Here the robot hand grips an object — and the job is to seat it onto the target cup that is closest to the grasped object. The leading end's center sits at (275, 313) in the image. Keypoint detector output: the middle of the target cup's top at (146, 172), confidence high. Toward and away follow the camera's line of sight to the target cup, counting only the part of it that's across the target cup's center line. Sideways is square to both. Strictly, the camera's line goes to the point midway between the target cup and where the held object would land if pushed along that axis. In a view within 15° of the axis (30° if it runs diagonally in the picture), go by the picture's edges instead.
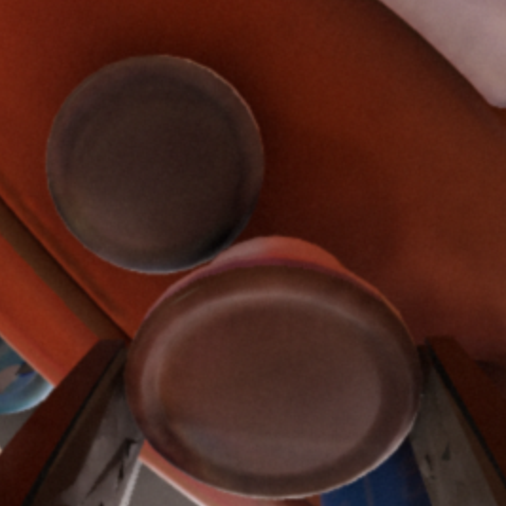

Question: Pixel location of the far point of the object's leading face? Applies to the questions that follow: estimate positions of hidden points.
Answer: (246, 375)

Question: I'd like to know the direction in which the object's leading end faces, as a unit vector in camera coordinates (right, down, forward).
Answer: [-0.04, -0.54, 0.84]

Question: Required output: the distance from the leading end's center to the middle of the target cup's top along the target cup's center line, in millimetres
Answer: 7 mm

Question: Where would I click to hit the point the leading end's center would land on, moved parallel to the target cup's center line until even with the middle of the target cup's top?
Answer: (276, 293)

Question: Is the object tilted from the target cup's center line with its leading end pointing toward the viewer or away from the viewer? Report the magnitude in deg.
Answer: away, 1°

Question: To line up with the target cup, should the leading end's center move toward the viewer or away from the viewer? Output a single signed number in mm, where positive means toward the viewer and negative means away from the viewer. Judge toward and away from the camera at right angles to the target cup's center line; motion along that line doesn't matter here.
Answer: 14
